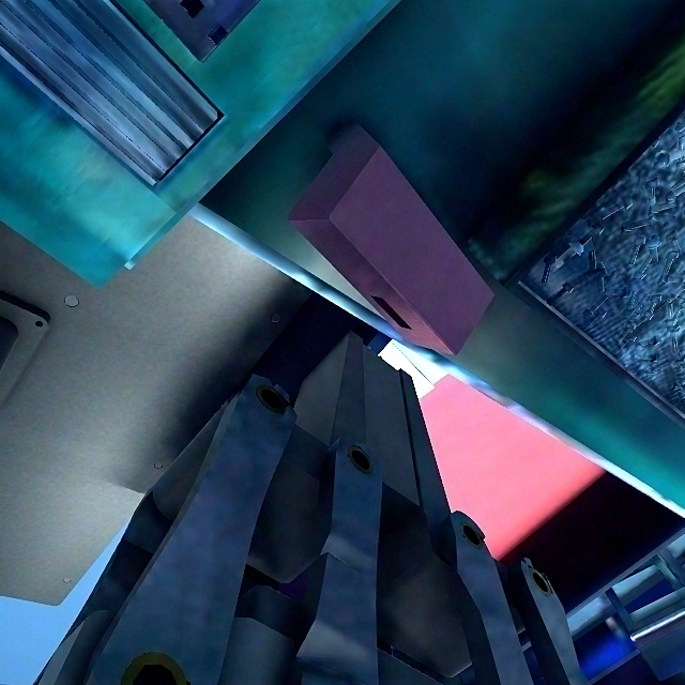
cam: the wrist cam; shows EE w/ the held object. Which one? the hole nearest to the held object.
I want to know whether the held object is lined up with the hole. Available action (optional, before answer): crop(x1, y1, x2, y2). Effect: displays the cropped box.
crop(330, 270, 440, 380)
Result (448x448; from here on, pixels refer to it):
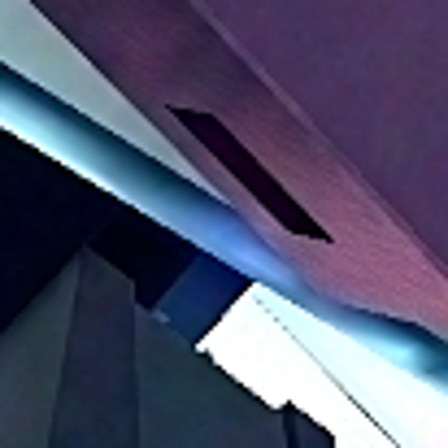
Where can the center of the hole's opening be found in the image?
(251, 175)
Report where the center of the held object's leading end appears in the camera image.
(162, 313)
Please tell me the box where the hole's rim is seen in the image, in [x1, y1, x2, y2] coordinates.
[164, 105, 337, 243]
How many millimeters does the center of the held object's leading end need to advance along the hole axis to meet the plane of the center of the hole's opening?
13 mm
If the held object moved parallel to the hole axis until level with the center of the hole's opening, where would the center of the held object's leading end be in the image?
(253, 177)
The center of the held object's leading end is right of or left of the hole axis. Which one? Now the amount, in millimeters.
0 mm
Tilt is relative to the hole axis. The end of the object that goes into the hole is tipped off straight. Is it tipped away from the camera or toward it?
toward
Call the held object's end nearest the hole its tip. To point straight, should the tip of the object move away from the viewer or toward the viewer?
away
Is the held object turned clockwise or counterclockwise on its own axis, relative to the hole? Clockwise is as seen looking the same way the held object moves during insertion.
Counterclockwise
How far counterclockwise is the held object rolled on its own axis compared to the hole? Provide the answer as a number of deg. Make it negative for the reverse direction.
7
